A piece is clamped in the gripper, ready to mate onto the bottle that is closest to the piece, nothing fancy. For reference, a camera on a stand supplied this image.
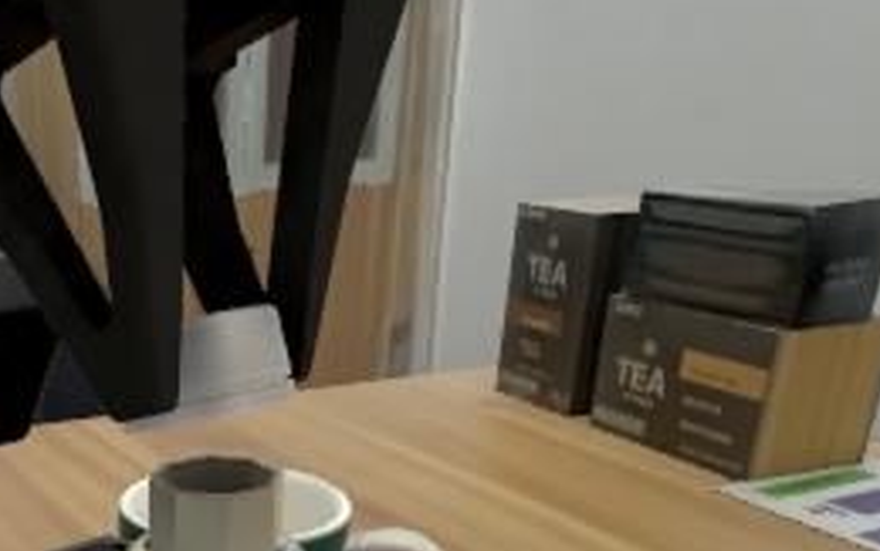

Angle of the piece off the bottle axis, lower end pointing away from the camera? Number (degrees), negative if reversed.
-13
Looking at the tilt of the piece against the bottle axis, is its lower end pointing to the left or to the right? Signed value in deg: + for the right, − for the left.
+12
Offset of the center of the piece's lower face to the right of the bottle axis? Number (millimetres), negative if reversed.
-1.4
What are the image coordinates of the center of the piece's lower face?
[209, 416]
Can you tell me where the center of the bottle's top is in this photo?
[216, 475]
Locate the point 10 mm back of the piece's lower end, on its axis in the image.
[198, 357]
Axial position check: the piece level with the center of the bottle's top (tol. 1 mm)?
no
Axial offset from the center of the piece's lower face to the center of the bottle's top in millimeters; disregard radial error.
10.9 mm
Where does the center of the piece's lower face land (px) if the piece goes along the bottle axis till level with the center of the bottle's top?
[208, 476]
